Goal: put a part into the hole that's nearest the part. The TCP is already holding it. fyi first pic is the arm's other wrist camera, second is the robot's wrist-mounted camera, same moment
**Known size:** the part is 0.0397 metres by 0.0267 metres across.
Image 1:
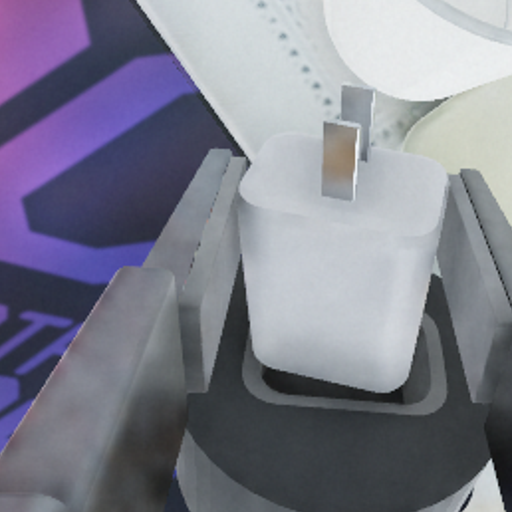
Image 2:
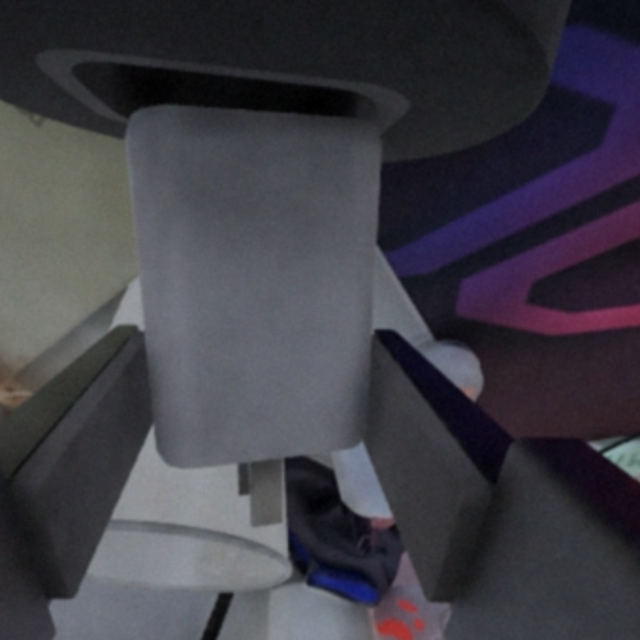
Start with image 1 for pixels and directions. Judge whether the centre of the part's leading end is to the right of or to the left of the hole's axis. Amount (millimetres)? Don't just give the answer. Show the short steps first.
Leading end at [336, 341], hole at [347, 349]
Gap along the axis ≈ 3.1 mm
Pushed straight in, it lands at [335, 349]
Its miss has a component of 12.2 px left
Scale that way ≈ 3.79 px/mm
Offset = 12.2 / 3.79 = 3.2 mm
So: 3.2 mm left
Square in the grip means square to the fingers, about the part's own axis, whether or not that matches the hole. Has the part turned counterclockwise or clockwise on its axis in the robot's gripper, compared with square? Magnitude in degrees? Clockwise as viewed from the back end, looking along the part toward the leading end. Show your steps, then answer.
Across its leading end, its midline runs from [266, 325] to [409, 358]
Square in the fingers, that would run from [262, 339] to [410, 343]
So it's rolled about 14° clockwise
So: 14° clockwise
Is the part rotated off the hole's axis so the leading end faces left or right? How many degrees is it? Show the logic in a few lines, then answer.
Leading end at [336, 341]
50 mm back along its center line: [345, 192]
If it were straight, that would be at [372, 183]
The difference has a component of 23.3 px left
At about 4.97 px/mm, that's 23.3 / 4.97 = 4.7 mm
Its back end leans asin(4.7 / 50) = 5° that way, so its leading end points right
So: 5° right
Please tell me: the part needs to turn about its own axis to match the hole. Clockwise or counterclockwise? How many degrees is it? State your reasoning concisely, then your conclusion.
Across its leading end, its midline runs from [266, 325] to [409, 358]
Matched to the hole, that would run from [262, 339] to [410, 343]
So it's rolled about 13° clockwise
So: 13° counterclockwise
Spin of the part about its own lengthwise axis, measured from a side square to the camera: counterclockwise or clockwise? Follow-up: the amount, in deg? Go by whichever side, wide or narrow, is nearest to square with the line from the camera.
12° clockwise
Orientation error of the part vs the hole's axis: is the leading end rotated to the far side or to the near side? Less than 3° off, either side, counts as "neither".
far side
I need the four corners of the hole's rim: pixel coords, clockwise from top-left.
[269, 297], [423, 314], [435, 407], [255, 391]
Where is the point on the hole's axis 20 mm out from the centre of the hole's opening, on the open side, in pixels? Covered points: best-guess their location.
[360, 296]
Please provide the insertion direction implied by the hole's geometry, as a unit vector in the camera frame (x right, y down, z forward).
[-0.19, 0.75, 0.64]
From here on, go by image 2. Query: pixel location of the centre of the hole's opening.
[231, 111]
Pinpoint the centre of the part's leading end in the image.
[250, 134]
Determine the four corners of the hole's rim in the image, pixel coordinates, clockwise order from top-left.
[49, 55], [392, 94], [345, 146], [124, 121]
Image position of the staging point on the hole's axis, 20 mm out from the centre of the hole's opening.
[224, 240]
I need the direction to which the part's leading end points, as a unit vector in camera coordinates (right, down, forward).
[-0.02, -0.96, -0.28]
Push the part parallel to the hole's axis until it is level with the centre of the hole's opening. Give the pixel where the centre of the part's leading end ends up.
[251, 112]
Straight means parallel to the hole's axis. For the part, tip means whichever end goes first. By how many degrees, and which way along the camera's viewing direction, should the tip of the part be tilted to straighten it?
5° toward the camera
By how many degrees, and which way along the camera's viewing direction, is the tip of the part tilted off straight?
5° away from the camera
